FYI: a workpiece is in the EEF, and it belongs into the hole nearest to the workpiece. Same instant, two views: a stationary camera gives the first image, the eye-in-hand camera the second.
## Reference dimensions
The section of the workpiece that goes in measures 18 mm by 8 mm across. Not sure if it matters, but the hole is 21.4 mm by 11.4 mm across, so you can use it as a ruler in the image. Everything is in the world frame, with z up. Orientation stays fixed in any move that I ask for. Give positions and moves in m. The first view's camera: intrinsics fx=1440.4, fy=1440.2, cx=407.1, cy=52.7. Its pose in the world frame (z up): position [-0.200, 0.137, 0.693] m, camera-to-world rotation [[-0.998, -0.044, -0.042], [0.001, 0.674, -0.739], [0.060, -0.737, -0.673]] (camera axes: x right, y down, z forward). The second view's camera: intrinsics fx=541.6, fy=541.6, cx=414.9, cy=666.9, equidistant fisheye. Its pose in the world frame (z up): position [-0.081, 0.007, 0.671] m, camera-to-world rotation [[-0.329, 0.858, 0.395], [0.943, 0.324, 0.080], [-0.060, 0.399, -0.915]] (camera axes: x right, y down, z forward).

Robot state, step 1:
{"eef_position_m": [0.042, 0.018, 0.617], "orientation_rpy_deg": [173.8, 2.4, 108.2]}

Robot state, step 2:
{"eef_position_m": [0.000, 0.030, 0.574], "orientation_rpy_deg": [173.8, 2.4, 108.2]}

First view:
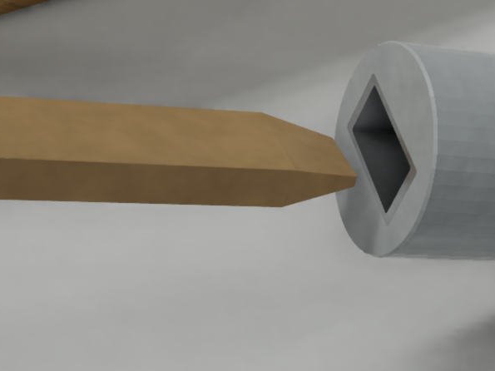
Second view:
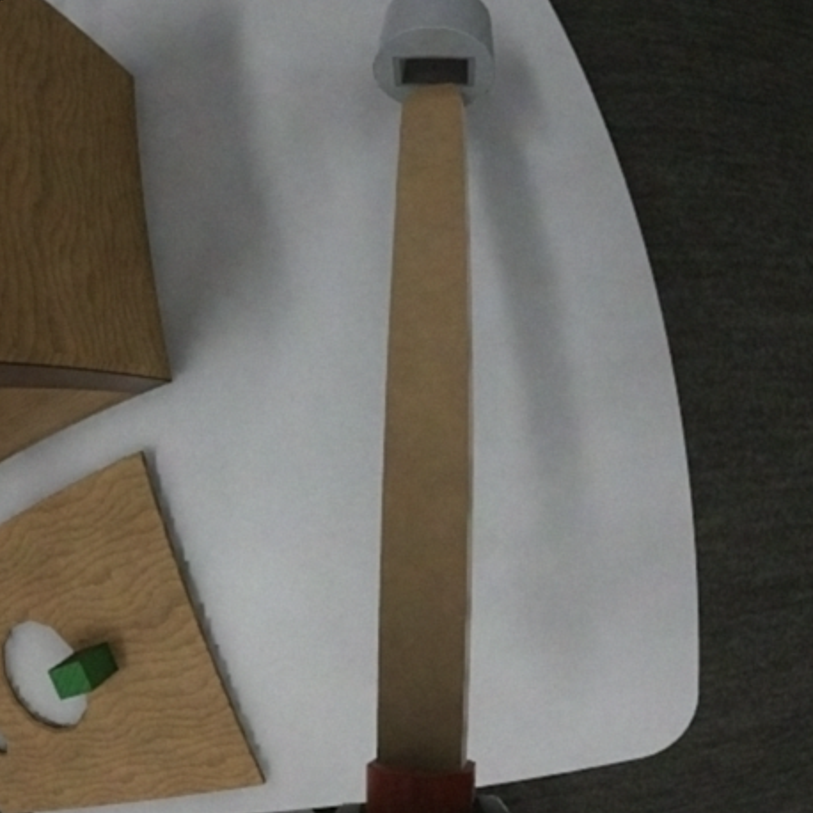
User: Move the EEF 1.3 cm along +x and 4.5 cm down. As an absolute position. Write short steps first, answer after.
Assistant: Now at [0.000, 0.030, 0.574]
Move by [0.013, 0.000, -0.045]
x: 0.000 + 0.013 = 0.013
y: 0.030 + 0.000 = 0.030
z: 0.574 - 0.045 = 0.529
Answer: [0.013, 0.030, 0.529]

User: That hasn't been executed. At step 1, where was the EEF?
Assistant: [0.042, 0.018, 0.617]

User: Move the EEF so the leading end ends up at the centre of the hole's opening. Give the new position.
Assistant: [-0.006, 0.028, 0.576]
